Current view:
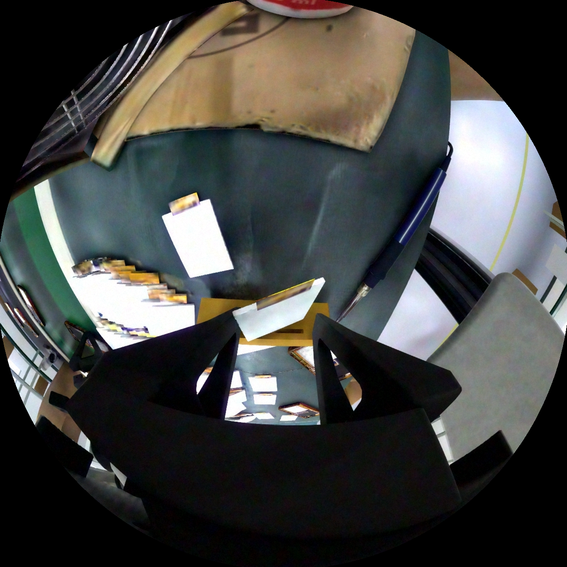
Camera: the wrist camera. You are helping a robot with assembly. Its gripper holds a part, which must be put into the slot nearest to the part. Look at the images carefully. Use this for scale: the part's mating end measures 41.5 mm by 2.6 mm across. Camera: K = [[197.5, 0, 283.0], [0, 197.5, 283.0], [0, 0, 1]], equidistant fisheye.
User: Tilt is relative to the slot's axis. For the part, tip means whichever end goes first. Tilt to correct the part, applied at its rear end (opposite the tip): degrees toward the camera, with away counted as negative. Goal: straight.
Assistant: -6°
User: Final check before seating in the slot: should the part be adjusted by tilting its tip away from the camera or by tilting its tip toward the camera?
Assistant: It should be adjusted by tilting its tip 6° toward the camera.
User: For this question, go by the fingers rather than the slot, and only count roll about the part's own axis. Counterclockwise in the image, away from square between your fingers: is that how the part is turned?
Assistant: Yes
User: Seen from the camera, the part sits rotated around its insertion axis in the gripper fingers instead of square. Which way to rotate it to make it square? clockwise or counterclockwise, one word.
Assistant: clockwise
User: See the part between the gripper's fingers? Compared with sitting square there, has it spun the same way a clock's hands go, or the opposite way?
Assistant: It has spun the opposite way to a clock's hands, by 27°.
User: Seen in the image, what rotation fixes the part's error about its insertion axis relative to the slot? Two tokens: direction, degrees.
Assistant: clockwise 24
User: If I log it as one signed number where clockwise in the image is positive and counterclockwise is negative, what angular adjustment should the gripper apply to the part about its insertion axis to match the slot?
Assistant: 24°
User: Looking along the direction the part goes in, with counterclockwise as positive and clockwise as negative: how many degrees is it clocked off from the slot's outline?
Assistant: 24°
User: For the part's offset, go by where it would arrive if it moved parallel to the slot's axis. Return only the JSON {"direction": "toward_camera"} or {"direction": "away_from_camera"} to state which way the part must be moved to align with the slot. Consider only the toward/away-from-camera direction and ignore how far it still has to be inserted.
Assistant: {"direction": "away_from_camera"}
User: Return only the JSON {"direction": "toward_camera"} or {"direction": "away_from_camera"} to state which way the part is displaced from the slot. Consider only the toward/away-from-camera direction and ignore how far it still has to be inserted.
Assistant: {"direction": "toward_camera"}
